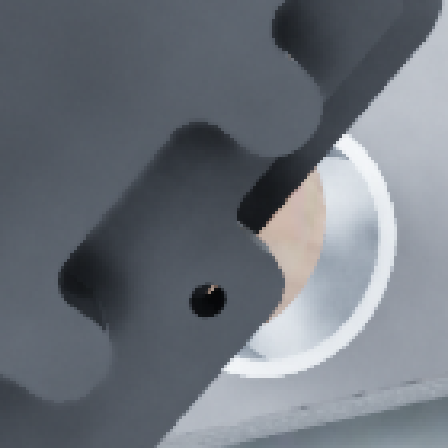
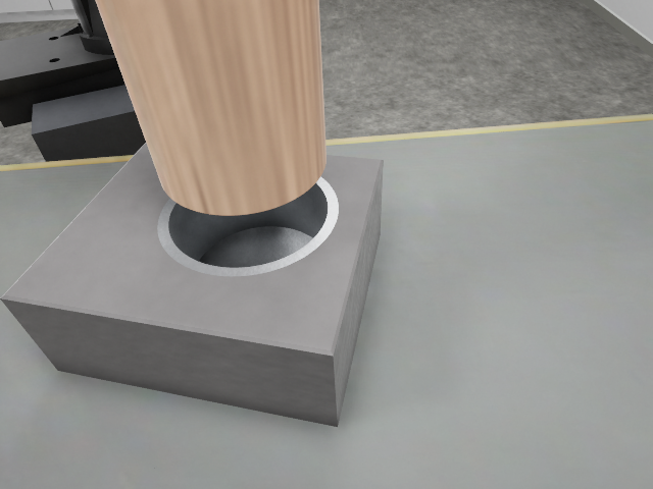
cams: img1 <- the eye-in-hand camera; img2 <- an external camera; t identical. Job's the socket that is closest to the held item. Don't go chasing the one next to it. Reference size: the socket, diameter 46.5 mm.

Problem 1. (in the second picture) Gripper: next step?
Shift the held item 1.4 mm to the left and 2.2 mm further from the camera. Then push it straight in.
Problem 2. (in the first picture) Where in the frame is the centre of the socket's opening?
(266, 242)
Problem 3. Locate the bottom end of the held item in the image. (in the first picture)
(215, 223)
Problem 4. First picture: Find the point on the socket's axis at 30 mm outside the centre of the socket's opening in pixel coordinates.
(198, 215)
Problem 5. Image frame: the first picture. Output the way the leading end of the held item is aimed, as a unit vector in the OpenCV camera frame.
[0.41, 0.19, 0.89]
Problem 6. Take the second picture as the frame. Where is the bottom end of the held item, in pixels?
(244, 162)
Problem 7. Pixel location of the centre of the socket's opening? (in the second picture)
(248, 210)
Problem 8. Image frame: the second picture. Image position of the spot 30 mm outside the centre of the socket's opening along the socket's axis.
(229, 118)
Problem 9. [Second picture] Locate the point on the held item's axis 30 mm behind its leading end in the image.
(222, 49)
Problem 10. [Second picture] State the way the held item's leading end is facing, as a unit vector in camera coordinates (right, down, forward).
[0.04, 0.71, 0.70]
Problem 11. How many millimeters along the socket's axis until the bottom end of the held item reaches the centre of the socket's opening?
17.9 mm
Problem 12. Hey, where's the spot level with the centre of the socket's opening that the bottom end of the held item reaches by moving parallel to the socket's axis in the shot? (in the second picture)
(254, 214)
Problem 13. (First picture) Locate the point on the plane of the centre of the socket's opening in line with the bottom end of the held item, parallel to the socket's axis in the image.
(254, 238)
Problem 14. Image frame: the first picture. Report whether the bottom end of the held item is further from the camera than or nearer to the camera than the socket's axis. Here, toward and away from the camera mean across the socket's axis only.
Further
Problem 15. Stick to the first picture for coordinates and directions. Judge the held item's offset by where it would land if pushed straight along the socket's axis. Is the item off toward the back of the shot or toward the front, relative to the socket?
Toward the back
